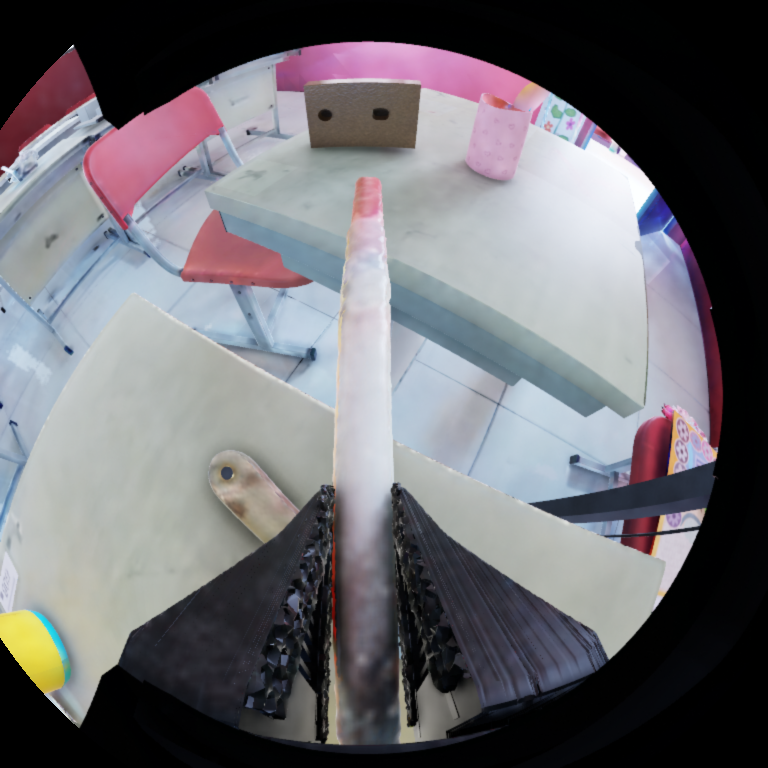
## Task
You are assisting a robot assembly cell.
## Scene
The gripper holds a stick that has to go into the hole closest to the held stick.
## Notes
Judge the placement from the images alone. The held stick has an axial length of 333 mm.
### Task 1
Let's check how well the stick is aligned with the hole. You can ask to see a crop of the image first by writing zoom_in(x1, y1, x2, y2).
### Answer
zoom_in(250, 10, 460, 220)
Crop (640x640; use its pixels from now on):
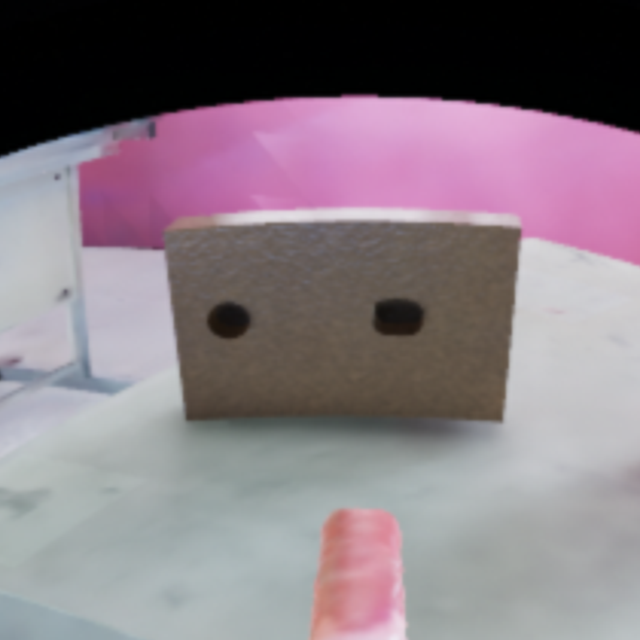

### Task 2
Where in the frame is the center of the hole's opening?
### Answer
[397, 317]

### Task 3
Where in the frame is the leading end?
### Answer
[361, 535]

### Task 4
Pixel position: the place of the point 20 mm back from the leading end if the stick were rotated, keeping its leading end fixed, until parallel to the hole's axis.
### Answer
[354, 578]
